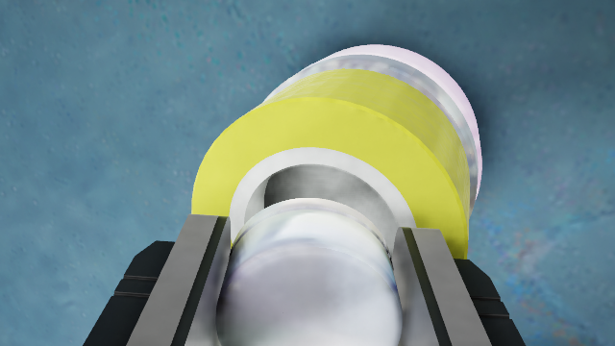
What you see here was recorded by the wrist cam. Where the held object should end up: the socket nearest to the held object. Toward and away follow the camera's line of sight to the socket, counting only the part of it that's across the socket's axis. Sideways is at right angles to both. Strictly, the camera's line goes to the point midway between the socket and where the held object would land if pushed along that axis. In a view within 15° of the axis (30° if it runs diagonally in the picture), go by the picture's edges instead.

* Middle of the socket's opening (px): [319, 238]
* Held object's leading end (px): [310, 265]
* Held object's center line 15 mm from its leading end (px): [308, 313]
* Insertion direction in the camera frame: [0.28, -0.35, 0.89]
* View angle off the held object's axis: 31°
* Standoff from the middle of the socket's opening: 5.8 mm
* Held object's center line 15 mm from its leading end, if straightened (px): [285, 311]
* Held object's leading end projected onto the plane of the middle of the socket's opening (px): [318, 251]
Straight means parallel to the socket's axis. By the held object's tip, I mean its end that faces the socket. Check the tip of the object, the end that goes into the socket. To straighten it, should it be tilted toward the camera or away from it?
Toward the camera
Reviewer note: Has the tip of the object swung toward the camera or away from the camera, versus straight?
The tip has swung 7° away from the camera.
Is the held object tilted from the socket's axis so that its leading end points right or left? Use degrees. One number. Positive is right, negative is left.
-14
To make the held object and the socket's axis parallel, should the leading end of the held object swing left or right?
Right
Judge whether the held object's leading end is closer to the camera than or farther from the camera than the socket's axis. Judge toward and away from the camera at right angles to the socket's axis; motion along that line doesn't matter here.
Farther
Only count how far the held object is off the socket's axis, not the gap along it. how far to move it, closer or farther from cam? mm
closer, 2.8 mm
